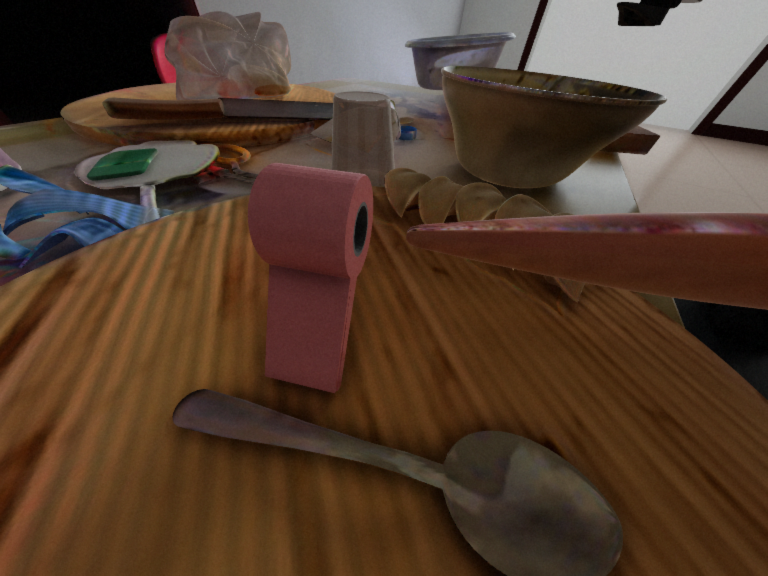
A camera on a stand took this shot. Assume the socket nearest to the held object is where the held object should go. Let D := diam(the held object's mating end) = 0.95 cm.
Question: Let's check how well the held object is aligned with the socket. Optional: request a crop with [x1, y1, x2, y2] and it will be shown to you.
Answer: [290, 120, 520, 350]
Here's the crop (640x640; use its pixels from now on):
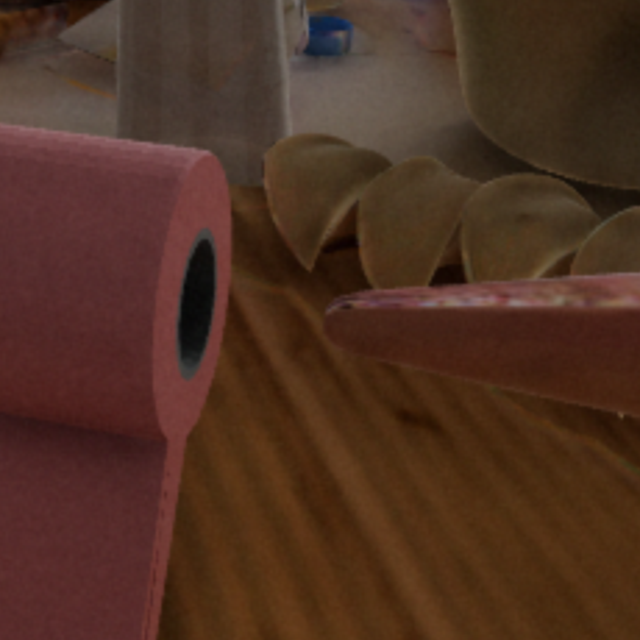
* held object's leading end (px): [324, 321]
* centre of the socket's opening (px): [198, 306]
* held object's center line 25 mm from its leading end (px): [549, 338]
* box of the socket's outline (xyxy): [179, 238, 215, 370]
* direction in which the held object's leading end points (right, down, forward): [-0.99, -0.10, 0.12]
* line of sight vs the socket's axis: 75.8 degrees
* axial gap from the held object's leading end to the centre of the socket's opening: 15.1 mm
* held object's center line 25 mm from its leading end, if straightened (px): [546, 356]
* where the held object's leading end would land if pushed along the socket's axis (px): [198, 301]

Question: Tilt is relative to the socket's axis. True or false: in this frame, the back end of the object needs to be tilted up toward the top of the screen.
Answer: False

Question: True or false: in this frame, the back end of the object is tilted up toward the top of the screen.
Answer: True

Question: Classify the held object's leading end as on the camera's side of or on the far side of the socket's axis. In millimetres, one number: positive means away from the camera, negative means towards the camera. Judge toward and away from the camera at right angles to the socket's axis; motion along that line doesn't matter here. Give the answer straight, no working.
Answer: -0.3
